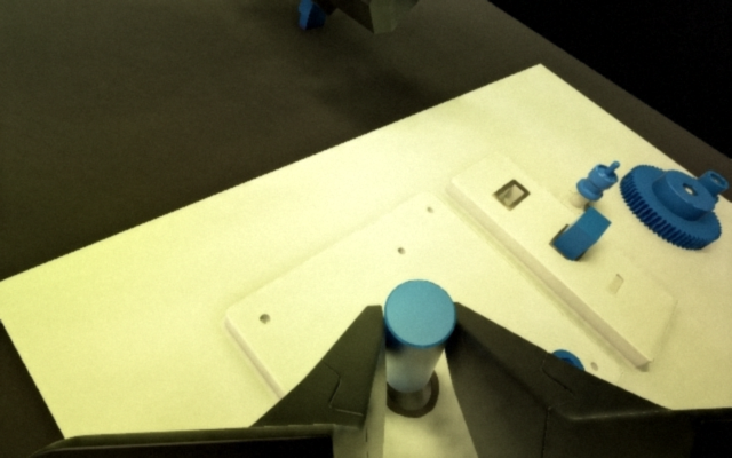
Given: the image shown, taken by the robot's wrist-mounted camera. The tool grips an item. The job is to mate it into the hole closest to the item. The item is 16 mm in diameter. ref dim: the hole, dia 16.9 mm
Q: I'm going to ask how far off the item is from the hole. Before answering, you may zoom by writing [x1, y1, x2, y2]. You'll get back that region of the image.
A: [260, 198, 520, 458]
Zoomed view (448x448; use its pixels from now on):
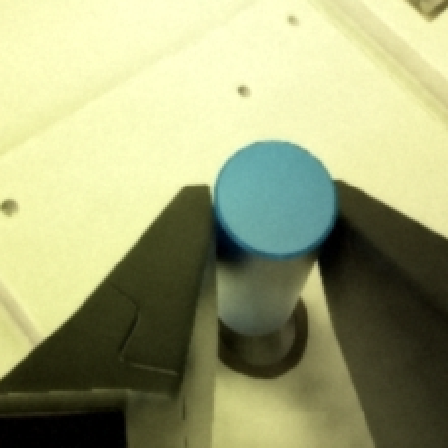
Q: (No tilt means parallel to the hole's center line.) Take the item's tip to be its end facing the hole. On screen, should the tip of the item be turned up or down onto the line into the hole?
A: down
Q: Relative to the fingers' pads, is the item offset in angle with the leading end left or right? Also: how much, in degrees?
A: 0°
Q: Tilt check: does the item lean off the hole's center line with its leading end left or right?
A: Right
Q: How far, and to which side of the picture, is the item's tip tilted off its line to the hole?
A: 18° to the right
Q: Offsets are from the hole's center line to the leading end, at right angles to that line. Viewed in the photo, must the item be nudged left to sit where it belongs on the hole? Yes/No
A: No
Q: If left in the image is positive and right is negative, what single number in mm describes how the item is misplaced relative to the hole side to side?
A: +1.8 mm
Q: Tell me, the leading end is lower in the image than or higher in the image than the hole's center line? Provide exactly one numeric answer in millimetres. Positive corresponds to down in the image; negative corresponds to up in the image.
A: -3.6
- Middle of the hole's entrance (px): (255, 317)
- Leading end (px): (252, 291)
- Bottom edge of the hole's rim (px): (258, 365)
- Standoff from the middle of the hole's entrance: 3.6 mm
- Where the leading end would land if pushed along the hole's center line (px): (245, 297)
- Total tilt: 19°
